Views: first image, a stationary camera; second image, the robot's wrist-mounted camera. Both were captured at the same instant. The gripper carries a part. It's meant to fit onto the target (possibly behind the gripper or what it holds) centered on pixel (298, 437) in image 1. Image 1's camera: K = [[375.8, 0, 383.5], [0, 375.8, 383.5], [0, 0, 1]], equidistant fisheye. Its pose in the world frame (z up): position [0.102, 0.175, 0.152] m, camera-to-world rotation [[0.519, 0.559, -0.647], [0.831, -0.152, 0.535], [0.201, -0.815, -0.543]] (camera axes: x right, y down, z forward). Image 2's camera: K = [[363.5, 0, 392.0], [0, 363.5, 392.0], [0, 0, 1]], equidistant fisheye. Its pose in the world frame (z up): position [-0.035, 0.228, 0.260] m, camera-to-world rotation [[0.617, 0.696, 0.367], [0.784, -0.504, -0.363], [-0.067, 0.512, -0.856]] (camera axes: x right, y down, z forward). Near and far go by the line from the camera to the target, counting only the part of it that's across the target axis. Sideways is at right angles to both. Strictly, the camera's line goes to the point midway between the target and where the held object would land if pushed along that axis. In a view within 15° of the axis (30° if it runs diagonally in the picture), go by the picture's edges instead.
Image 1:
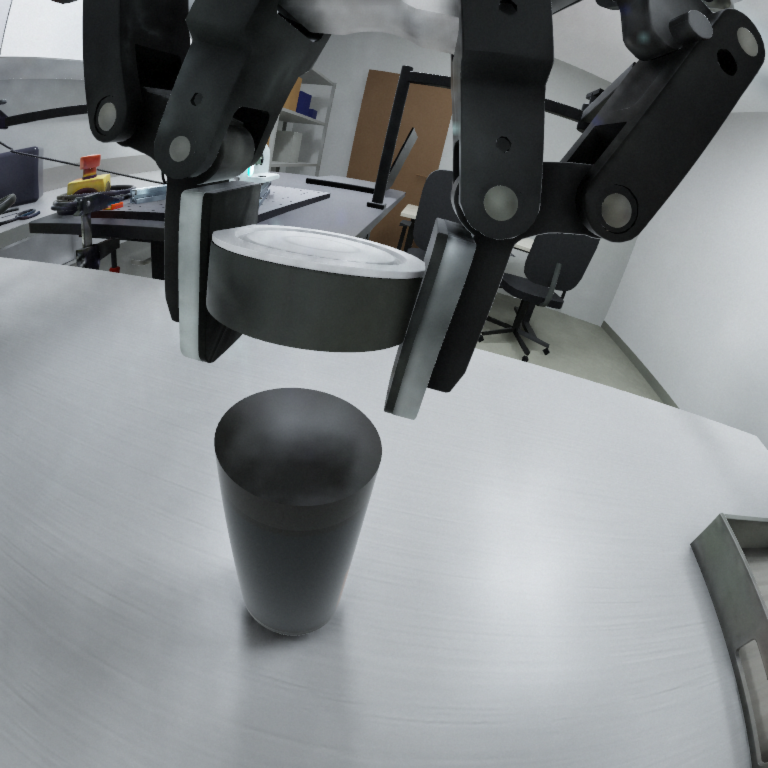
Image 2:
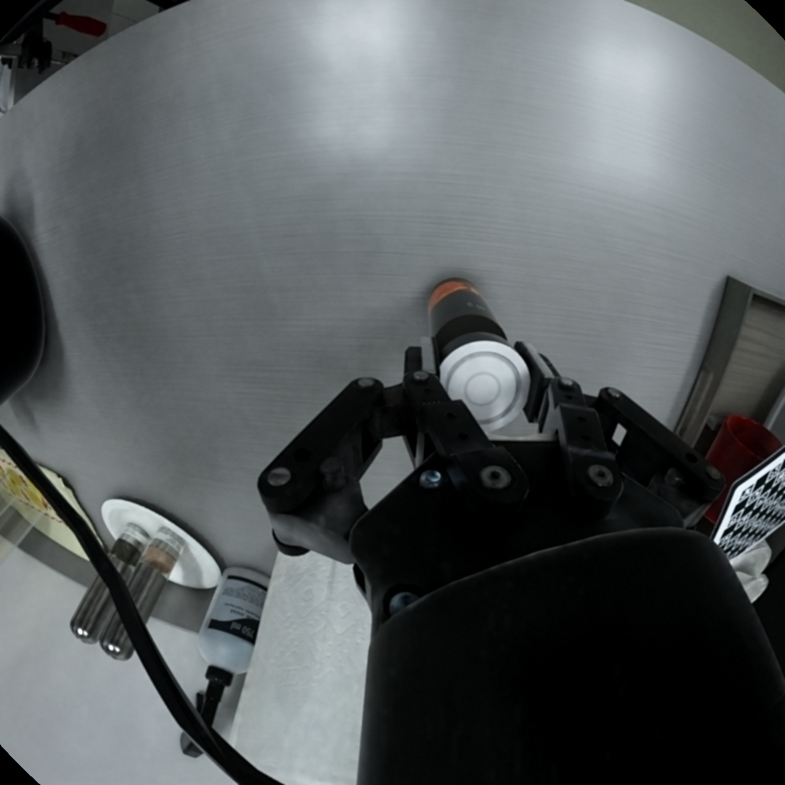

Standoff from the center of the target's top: 32.1 mm
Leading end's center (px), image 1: [310, 307]
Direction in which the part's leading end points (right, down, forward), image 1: [-0.22, 0.86, 0.46]
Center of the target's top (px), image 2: [470, 351]
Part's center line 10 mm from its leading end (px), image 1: [318, 257]
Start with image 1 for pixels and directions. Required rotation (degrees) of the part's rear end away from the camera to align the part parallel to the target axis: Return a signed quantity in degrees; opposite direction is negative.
-5
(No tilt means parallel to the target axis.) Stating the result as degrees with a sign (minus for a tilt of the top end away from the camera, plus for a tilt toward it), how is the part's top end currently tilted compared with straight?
-5°
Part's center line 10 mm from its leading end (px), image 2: [481, 386]
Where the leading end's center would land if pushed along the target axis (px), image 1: [297, 430]
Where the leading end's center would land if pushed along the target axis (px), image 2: [468, 347]
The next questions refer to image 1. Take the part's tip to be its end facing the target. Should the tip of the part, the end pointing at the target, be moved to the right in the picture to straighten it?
Yes
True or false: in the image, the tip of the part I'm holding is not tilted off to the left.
False
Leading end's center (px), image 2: [477, 377]
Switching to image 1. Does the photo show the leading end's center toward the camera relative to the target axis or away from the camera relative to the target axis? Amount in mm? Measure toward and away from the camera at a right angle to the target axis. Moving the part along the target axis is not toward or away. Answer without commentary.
Away, 2.6 mm
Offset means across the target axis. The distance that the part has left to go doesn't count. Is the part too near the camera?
No
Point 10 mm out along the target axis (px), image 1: [301, 404]
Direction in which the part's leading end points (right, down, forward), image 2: [0.05, -0.42, 0.90]
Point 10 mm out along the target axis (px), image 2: [472, 360]
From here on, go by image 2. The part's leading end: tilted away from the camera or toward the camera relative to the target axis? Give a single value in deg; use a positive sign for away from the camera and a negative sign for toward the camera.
5
